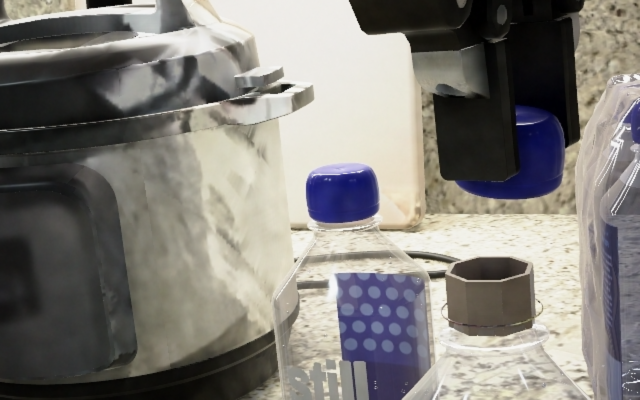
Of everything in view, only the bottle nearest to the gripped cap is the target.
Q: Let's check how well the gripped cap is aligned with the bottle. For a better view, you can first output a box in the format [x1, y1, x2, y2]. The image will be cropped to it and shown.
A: [400, 120, 640, 360]
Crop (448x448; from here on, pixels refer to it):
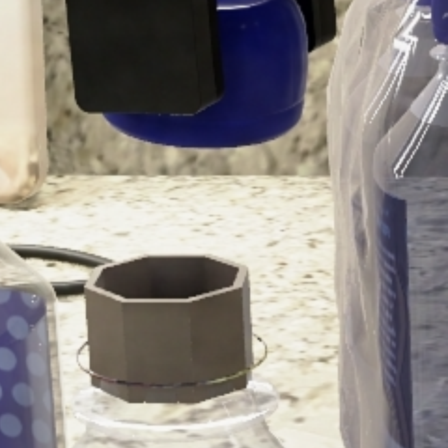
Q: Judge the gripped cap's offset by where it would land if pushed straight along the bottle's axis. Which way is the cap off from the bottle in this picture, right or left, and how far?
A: Right, 6.7 mm
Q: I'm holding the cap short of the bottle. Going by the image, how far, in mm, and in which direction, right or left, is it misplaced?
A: 6.7 mm, right
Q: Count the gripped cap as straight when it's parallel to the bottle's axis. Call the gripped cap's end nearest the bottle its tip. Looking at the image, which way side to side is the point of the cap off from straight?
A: Left
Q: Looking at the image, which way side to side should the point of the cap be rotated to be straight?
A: Right
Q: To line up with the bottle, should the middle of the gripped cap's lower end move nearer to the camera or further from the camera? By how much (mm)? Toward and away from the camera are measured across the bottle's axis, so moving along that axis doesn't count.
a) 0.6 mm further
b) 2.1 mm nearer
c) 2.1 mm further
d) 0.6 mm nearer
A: b
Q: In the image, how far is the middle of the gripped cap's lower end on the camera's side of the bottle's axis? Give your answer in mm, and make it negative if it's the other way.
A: -2.1
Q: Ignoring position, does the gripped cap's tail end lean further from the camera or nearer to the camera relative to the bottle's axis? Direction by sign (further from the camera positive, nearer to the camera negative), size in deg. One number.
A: -5
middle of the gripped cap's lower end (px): (200, 117)
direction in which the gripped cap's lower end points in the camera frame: [0.03, 0.94, 0.33]
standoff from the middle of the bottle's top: 25.1 mm
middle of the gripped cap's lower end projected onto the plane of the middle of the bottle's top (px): (208, 270)
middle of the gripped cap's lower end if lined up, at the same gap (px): (156, 123)
